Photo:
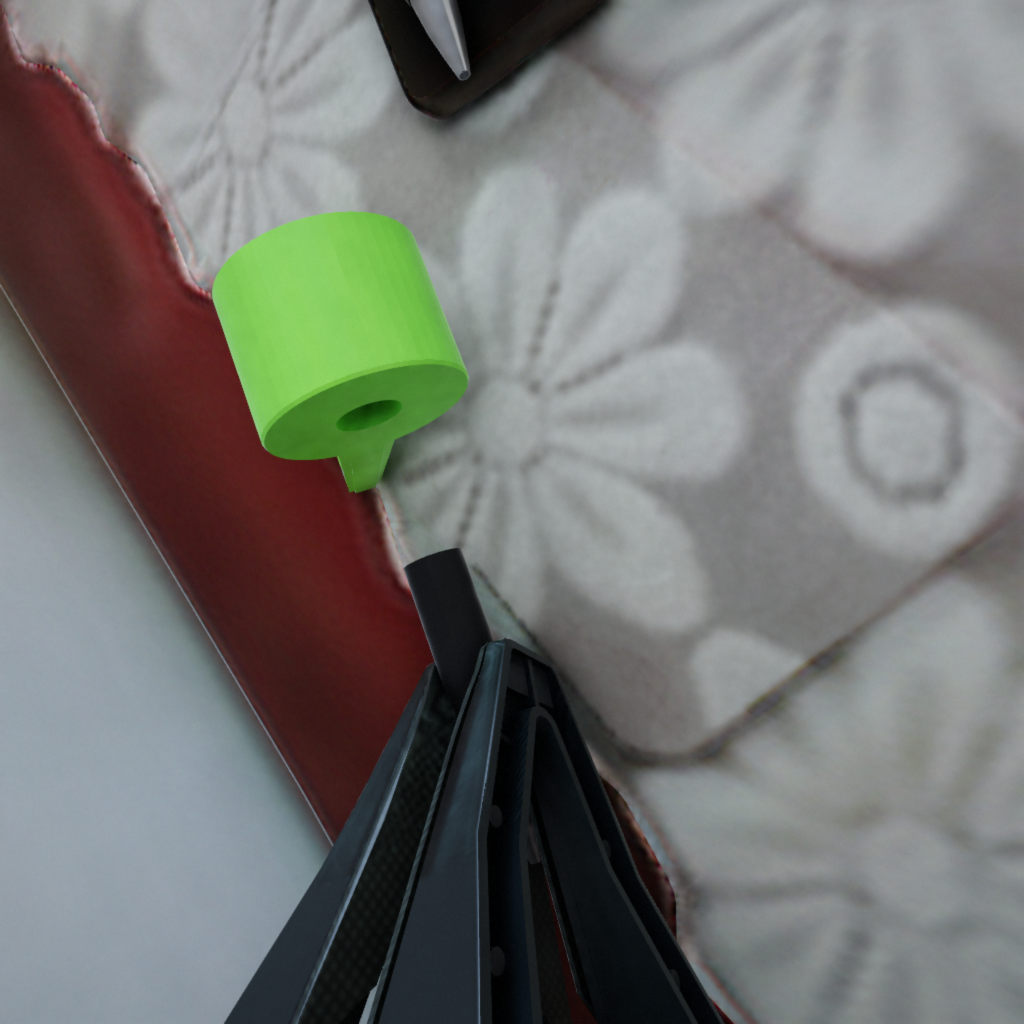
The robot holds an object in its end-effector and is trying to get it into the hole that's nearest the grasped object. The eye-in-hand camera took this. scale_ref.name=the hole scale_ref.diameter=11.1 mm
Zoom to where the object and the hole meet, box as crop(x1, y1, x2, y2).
crop(240, 280, 640, 680)
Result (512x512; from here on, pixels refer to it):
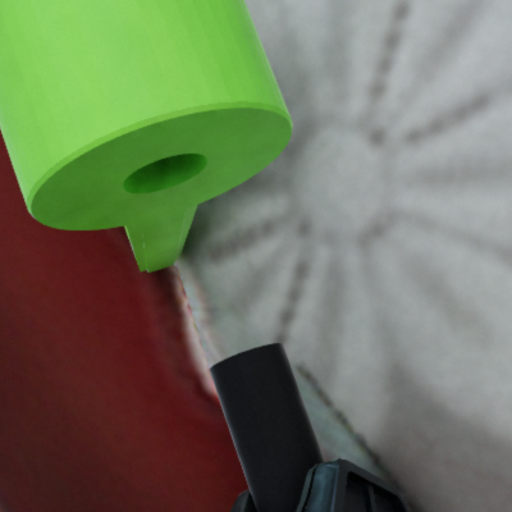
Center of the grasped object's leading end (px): [246, 357]
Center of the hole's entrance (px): [165, 174]
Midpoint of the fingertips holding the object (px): [309, 506]
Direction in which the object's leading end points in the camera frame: [-0.34, -0.92, 0.18]
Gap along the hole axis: 24 mm
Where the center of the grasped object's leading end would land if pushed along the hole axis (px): [185, 190]

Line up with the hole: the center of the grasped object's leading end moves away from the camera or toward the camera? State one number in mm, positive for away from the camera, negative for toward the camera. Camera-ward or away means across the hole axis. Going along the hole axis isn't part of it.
-9

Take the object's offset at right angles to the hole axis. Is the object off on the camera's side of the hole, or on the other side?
the other side

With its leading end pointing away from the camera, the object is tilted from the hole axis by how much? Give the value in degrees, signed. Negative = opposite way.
1

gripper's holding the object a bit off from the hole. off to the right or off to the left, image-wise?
to the right

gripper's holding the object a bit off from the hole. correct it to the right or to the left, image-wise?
to the left
